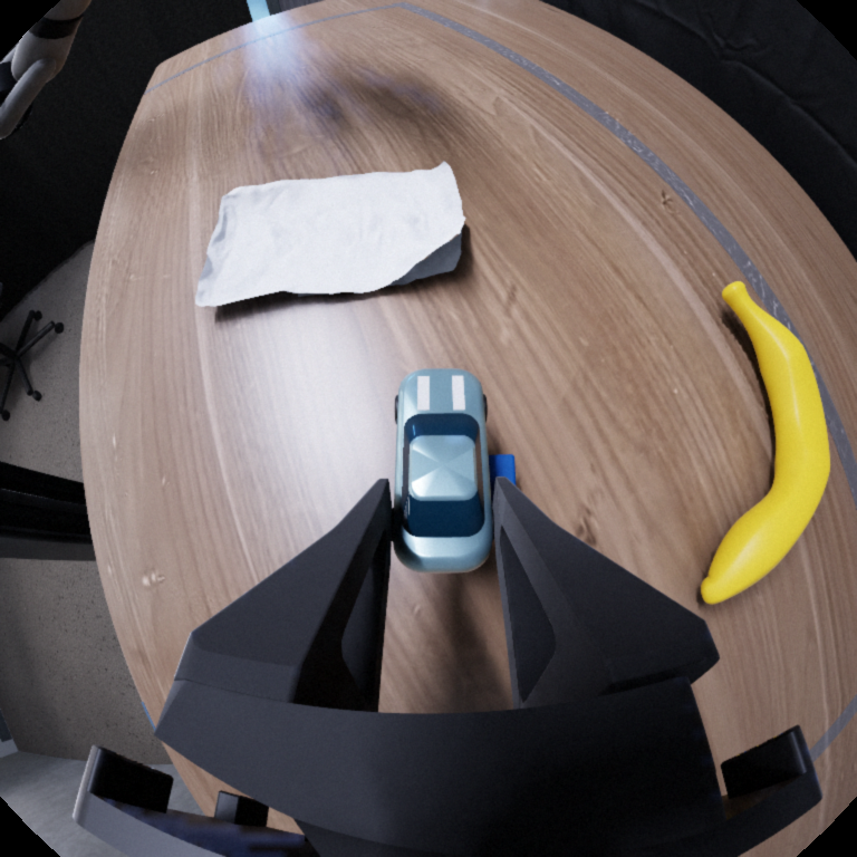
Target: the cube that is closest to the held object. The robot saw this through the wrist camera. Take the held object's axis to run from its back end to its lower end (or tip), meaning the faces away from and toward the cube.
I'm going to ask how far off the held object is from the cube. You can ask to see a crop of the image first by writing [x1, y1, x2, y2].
[290, 330, 560, 600]
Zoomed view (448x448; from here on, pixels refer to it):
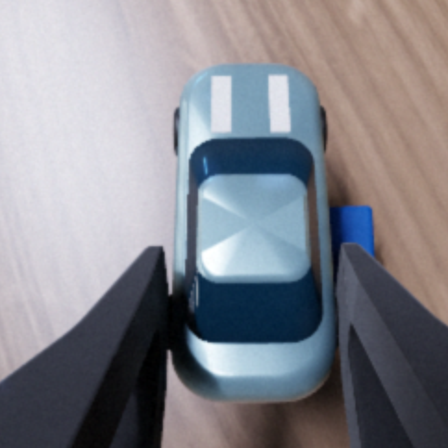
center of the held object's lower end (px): [251, 231]
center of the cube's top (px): [320, 261]
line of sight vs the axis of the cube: 9°
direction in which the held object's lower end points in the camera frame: [0.02, 0.47, 0.88]

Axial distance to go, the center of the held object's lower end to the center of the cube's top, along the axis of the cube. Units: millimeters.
Unclear from nearly end-on: roughly 1 to 17 mm. A look from the side would help.
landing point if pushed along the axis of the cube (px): [250, 238]

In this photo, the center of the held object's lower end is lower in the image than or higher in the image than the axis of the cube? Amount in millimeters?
higher, 5.4 mm

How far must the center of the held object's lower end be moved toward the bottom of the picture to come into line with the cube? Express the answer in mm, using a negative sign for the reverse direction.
5.4

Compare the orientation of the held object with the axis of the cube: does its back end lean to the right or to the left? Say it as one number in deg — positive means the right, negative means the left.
1

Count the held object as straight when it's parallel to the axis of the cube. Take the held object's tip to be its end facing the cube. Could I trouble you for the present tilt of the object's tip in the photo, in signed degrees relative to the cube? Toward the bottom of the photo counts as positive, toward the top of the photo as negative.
+13°

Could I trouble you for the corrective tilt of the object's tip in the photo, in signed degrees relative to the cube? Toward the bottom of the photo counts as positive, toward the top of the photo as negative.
-13°

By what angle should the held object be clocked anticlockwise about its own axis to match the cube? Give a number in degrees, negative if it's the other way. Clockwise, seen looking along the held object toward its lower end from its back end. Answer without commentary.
1

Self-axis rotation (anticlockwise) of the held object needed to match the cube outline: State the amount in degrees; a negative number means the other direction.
1
